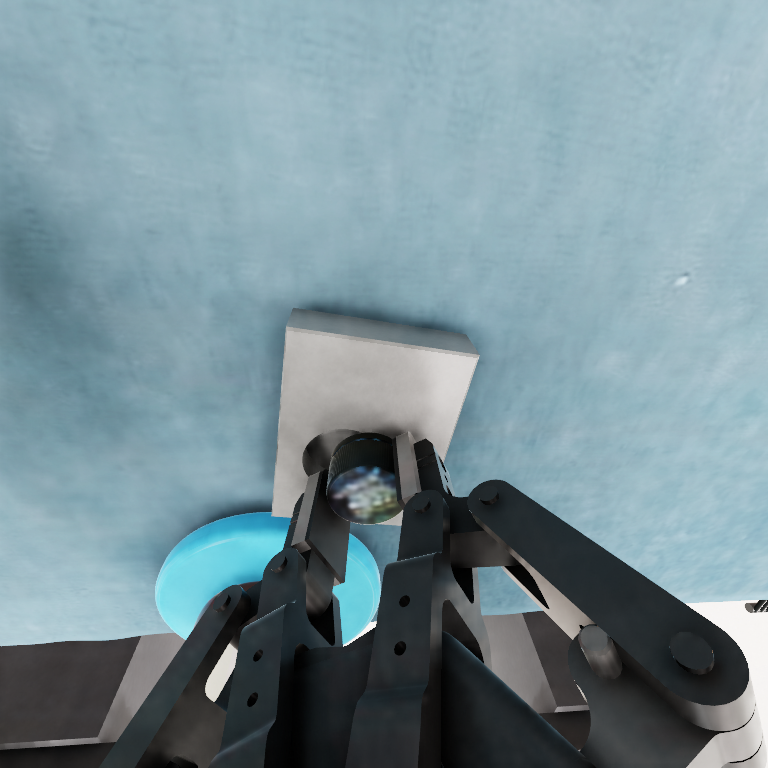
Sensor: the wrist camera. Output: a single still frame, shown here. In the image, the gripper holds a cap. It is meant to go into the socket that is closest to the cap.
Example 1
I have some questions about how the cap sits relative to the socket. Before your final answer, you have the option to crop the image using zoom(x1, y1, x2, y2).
zoom(240, 380, 470, 610)
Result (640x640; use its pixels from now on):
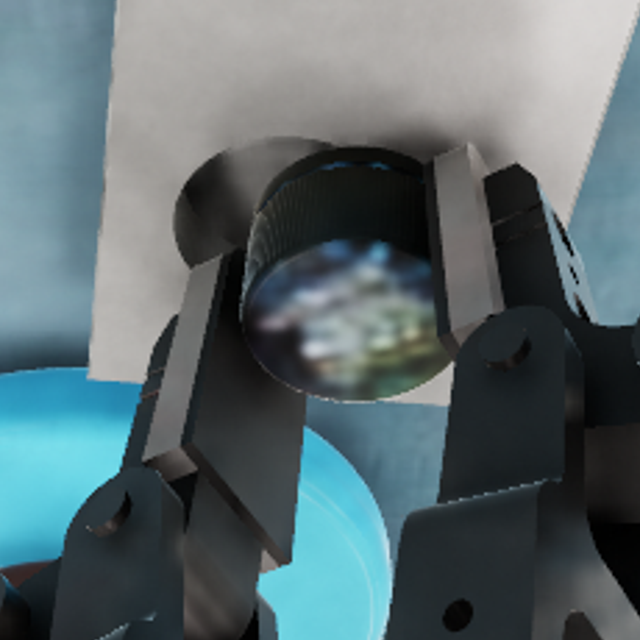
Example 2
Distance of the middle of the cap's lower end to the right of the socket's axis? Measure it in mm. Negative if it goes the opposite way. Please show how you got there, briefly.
Leading end at (358, 229), socket at (289, 229)
Gap along the axis ≈ 0.5 mm
Pushed straight in, it lands at (357, 226)
Its miss has a component of 68.3 px to the right
Scale that way ≈ 7.01 px/mm
Offset = 68.3 / 7.01 = 9.7 mm
Answer: +9.7
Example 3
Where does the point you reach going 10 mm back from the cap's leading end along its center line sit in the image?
(360, 278)
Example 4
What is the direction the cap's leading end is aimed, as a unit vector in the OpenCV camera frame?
[-0.06, -0.49, 0.87]
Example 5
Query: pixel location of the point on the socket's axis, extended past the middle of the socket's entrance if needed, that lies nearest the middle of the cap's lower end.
(289, 232)
